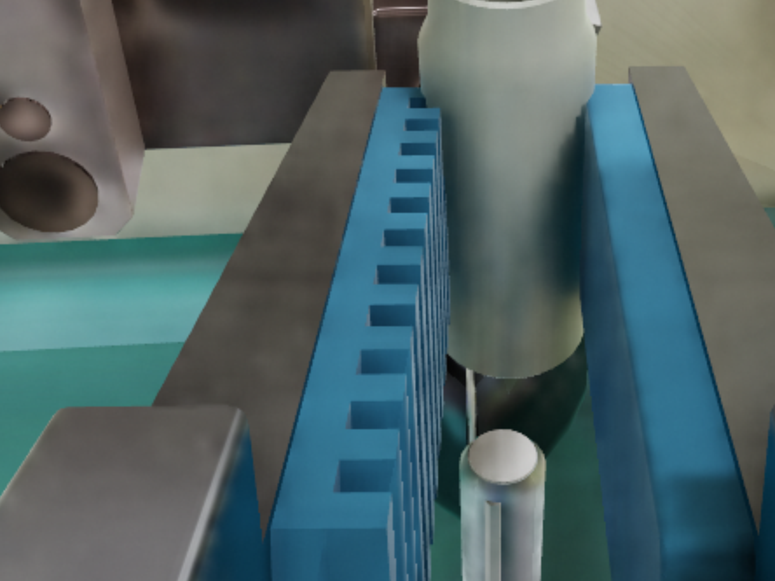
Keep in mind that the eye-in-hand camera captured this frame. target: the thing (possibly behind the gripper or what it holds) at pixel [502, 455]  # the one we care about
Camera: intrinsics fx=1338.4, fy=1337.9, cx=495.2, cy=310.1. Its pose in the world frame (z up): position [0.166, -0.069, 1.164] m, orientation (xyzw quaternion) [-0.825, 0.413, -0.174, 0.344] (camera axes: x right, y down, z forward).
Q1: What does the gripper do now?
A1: Shift the grasped object 2.2 mm away from the viewer. Then push it straight on.

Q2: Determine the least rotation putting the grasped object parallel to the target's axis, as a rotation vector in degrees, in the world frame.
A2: [1, 1, 0]

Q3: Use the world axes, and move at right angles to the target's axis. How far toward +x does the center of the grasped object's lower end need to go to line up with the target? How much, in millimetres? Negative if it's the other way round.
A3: 1.5

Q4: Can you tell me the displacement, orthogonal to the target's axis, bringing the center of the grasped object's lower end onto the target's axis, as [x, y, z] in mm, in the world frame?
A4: [1.5, 1.7, 0.0]

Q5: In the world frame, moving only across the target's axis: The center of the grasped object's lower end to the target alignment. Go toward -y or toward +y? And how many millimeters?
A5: +y, 1.7 mm

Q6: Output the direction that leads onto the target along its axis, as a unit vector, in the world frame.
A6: [0.00, 0.00, -1.00]

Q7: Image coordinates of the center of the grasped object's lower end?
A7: (510, 328)

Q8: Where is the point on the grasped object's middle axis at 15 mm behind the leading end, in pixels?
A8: (508, 171)

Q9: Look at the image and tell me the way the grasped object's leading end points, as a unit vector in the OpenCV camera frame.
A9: [0.02, 0.71, 0.71]

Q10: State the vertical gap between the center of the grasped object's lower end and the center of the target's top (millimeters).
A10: 17.7 mm

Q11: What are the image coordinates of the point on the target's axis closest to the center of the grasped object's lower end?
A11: (504, 307)

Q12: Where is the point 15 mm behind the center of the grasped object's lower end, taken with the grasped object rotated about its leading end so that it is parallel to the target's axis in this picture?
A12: (512, 171)

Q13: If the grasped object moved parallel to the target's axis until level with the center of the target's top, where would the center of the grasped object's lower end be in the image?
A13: (508, 475)
